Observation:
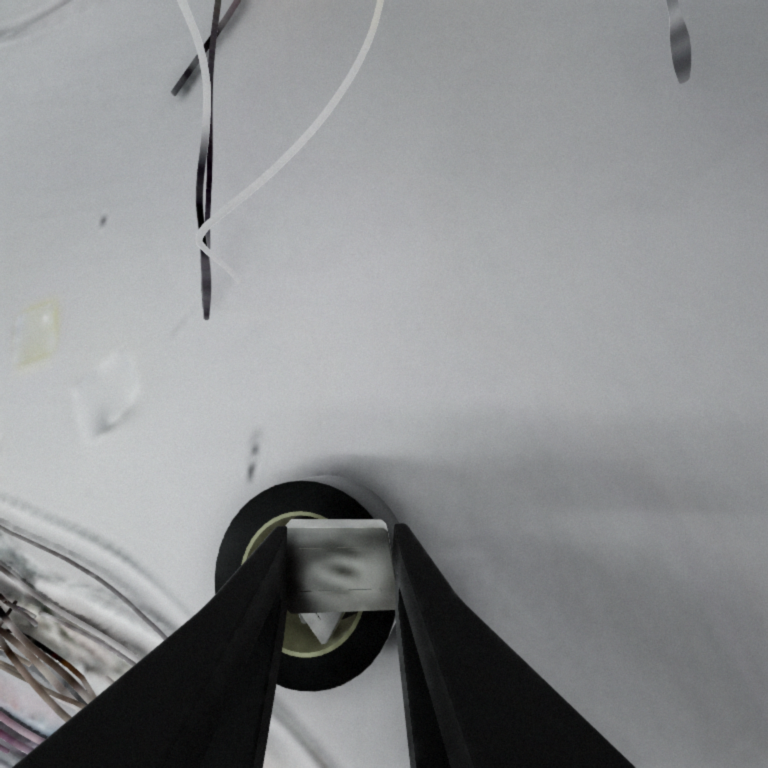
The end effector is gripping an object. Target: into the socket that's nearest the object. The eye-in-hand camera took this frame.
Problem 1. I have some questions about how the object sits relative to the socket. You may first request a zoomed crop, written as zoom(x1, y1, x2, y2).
zoom(220, 310, 630, 720)
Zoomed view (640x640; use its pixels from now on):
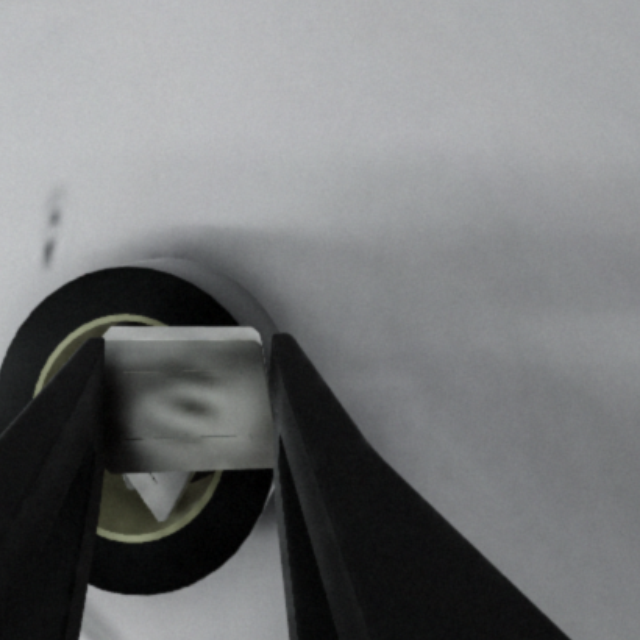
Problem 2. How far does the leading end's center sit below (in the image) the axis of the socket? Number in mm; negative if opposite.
-9.7
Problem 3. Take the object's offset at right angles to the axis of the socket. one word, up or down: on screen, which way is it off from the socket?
up
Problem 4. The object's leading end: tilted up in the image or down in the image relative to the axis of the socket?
up
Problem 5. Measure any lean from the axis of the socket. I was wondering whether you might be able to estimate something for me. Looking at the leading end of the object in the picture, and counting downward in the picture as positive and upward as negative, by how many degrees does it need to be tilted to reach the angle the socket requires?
+3°
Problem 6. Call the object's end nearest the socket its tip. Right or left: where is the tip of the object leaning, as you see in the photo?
left
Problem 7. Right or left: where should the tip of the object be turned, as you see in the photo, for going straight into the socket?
right
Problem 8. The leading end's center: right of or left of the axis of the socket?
right
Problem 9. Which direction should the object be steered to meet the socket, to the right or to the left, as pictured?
It should be steered to the left.
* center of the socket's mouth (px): [125, 425]
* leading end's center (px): [191, 385]
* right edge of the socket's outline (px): [222, 433]
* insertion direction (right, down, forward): [0.23, 0.15, 0.96]
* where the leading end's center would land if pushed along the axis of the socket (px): [204, 375]
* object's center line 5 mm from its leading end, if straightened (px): [181, 394]
